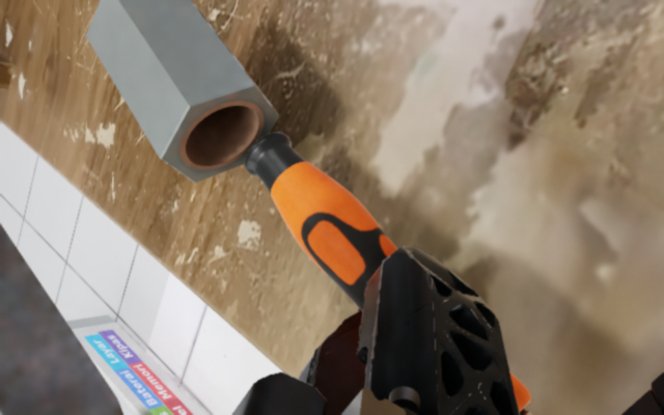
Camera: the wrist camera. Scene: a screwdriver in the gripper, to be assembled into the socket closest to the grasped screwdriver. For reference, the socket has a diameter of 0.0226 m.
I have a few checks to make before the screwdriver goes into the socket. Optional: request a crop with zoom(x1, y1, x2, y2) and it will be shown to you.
zoom(140, 40, 400, 300)
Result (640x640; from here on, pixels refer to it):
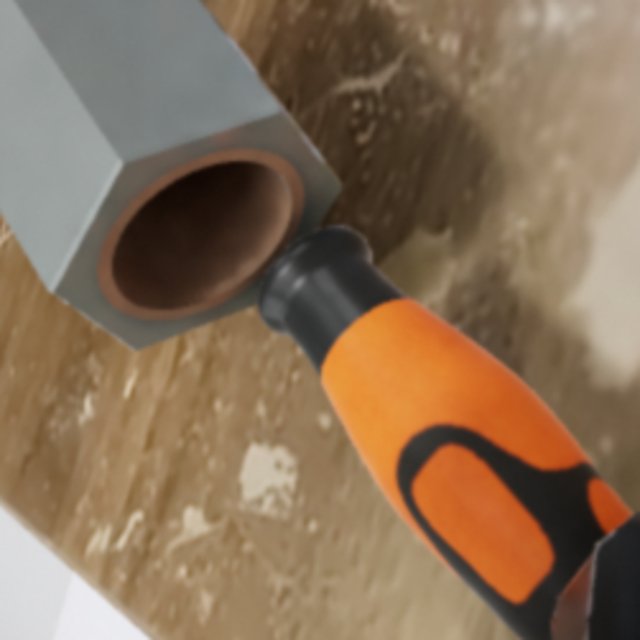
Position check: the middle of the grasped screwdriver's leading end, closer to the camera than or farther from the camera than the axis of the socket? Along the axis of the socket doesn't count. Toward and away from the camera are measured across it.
farther
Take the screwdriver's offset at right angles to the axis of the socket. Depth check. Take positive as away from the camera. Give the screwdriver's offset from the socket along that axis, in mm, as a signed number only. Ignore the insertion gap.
+12.1
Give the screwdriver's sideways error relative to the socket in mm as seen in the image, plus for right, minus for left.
+7.5 mm
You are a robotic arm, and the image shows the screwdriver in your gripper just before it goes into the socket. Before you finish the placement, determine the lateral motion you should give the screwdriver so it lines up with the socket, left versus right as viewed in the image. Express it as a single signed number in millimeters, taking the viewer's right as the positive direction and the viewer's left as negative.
-7.5 mm
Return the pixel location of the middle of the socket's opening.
(204, 238)
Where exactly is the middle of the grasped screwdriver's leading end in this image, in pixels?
(303, 268)
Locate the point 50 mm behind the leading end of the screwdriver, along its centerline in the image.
(569, 569)
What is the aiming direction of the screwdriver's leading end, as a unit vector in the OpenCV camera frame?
[-0.61, -0.68, 0.40]
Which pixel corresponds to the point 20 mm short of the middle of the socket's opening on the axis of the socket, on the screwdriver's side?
(290, 363)
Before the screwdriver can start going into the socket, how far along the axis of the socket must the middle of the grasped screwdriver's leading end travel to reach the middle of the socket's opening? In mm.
3.0 mm
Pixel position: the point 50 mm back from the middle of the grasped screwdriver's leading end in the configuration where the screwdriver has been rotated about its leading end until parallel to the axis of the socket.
(535, 592)
